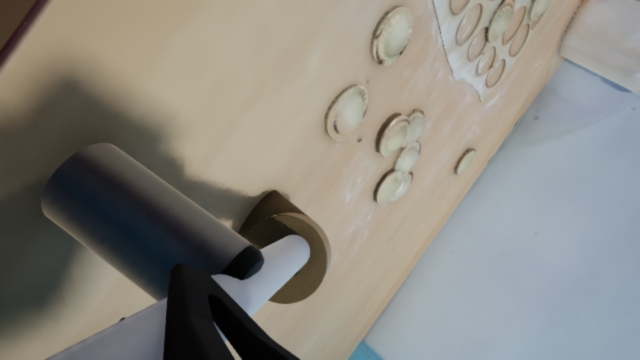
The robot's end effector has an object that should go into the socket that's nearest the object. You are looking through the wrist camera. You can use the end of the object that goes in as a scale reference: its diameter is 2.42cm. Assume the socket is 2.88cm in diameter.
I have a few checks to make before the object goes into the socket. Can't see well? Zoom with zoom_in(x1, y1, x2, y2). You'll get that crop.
zoom_in(250, 200, 350, 300)
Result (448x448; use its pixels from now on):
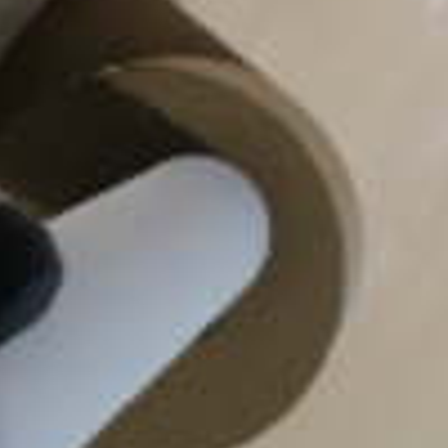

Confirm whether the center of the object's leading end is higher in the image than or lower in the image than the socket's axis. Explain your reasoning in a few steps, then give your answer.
Leading end at (196, 230), socket at (148, 267)
Gap along the axis ≈ 2.9 mm
Pushed straight in, it lands at (199, 227)
Its miss has a component of 41.1 px up in the image
Scale that way ≈ 6.12 px/mm
Offset = 41.1 / 6.12 = 6.7 mm
Answer: higher

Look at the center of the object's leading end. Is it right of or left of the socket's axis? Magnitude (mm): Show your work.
Leading end at (196, 230), socket at (148, 267)
Gap along the axis ≈ 2.9 mm
Pushed straight in, it lands at (199, 227)
Its miss has a component of 51.5 px right
Scale that way ≈ 5.99 px/mm
Offset = 51.5 / 5.99 = 8.6 mm
Answer: 8.6 mm right

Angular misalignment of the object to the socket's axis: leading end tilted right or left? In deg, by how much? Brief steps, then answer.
Leading end at (196, 230)
50 mm back along its center line: (117, 287)
If it were straight, that would be at (116, 294)
The difference has a component of 0.6 px right
At about 7.18 px/mm, that's 0.6 / 7.18 = 0.1 mm
Its tail end leans asin(0.1 / 50) = 0° that way
Answer: 0 degrees
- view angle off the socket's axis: 18 degrees
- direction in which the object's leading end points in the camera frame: [0.15, 0.01, 0.99]
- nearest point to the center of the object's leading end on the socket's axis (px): (144, 270)
